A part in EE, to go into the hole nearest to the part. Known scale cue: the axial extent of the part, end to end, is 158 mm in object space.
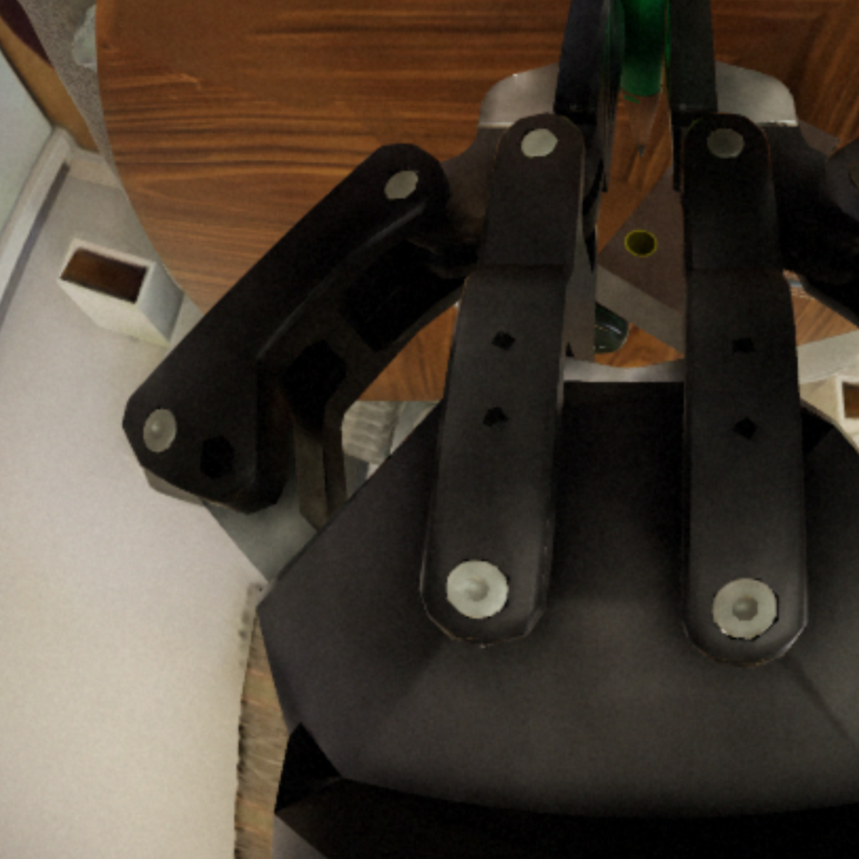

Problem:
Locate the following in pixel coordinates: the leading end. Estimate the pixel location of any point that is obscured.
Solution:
(640, 156)
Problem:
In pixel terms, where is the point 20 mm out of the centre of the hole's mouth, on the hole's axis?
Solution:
(640, 200)
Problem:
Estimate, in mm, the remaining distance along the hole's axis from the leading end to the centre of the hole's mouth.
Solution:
32.6 mm
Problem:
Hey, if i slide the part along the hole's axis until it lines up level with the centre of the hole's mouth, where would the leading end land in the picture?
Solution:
(641, 231)
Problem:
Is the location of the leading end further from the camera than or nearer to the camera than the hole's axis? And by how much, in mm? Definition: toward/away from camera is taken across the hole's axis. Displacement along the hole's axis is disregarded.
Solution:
further, 3.6 mm
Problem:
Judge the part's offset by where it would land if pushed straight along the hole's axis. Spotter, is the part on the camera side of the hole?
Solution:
No
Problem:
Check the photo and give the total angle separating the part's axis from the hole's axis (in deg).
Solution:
1 degree
